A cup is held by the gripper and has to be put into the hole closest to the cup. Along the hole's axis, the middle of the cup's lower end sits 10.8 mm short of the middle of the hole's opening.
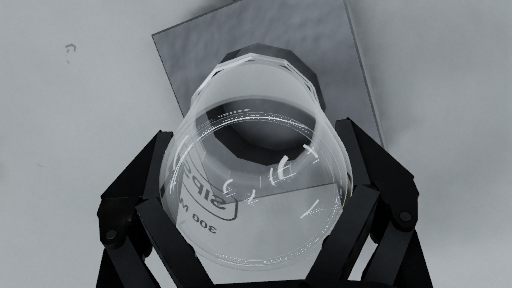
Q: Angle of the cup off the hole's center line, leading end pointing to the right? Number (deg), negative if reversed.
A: -16.0

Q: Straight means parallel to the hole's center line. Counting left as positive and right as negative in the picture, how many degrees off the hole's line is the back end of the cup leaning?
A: -16.0°

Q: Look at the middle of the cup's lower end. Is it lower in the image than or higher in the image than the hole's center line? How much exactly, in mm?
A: lower, 4.0 mm
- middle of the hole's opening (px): [262, 107]
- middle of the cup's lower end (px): [255, 118]
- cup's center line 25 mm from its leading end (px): [255, 131]
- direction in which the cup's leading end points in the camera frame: [0.00, -0.35, 0.94]
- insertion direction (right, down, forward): [0.27, -0.33, 0.90]
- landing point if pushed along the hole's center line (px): [260, 113]
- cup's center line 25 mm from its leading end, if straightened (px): [242, 130]
